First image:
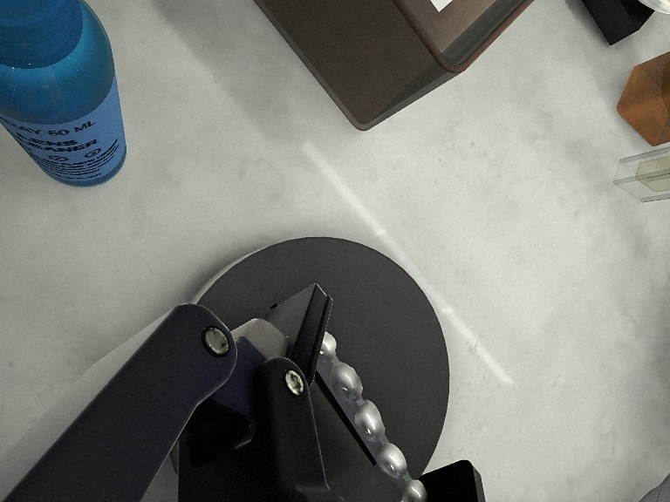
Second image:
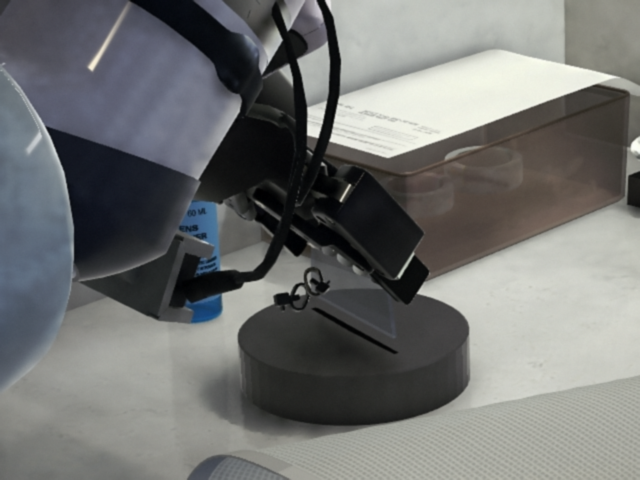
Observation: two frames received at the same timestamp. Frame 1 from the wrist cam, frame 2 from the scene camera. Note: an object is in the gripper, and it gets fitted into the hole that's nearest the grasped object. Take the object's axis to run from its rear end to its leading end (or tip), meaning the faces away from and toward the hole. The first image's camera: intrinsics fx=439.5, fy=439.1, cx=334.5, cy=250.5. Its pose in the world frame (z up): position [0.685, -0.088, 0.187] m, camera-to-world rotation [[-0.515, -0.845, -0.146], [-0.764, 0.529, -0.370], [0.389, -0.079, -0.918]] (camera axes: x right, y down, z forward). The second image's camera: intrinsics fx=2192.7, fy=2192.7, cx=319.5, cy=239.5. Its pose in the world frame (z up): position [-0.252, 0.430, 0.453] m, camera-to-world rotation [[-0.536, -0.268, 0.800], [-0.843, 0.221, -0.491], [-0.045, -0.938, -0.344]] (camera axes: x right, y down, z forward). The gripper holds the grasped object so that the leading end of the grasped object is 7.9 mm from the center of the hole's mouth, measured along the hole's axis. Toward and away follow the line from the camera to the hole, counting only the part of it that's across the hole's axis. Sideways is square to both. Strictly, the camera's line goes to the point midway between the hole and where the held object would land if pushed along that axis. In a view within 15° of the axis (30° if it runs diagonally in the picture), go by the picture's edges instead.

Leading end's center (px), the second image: [352, 315]
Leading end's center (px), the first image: [333, 390]
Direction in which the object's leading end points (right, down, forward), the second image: [0.10, 0.92, 0.39]
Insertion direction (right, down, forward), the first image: [-0.39, 0.08, 0.92]
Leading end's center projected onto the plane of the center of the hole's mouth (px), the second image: [353, 329]
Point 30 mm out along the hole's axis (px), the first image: [360, 406]
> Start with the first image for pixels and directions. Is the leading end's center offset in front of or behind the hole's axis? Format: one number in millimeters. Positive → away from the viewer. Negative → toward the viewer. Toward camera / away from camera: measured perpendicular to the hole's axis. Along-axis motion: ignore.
0
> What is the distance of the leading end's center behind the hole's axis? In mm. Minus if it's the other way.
0
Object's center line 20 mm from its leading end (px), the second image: [348, 279]
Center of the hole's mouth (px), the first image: [325, 387]
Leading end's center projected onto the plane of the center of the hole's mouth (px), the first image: [325, 386]
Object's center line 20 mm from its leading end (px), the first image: [354, 407]
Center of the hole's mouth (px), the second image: [353, 330]
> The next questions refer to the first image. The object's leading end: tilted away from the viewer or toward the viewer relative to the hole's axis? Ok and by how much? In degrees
Away, 1°
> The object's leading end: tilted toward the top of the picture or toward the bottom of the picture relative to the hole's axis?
Up
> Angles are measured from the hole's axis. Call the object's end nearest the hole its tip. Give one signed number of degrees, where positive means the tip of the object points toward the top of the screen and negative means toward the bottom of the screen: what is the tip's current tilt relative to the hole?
4
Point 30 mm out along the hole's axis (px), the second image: [350, 275]
